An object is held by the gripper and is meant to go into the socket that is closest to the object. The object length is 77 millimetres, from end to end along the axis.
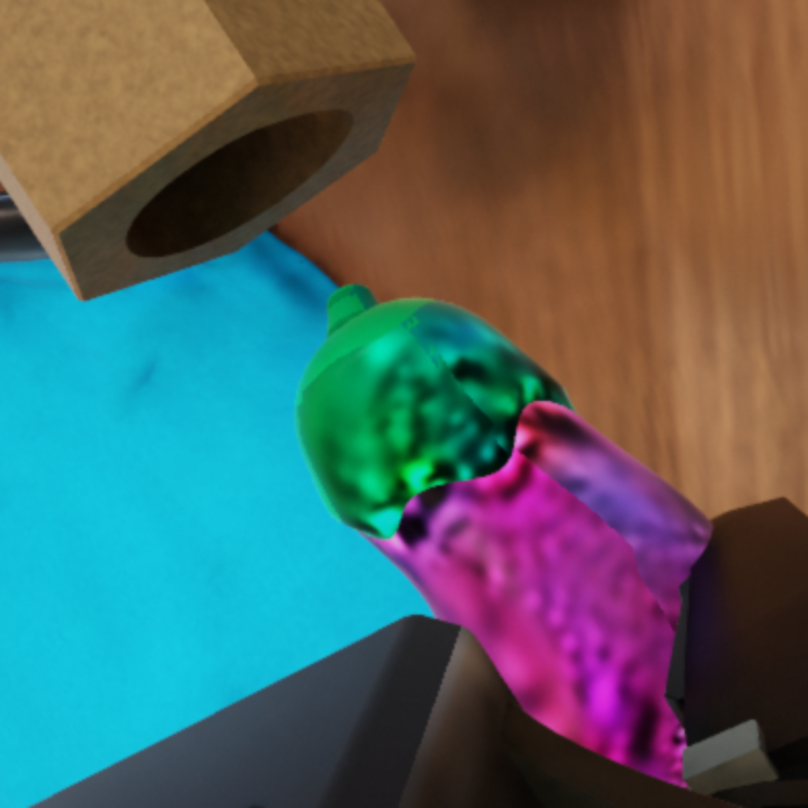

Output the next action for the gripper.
Move the object 2.3 mm left and 5.3 mm to the far side. Then guide it straight in.
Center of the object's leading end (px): (339, 289)
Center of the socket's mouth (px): (245, 185)
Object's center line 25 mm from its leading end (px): (465, 479)
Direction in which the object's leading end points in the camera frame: [-0.55, -0.83, 0.01]
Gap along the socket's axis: 16.9 mm
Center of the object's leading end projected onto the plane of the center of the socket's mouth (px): (255, 162)
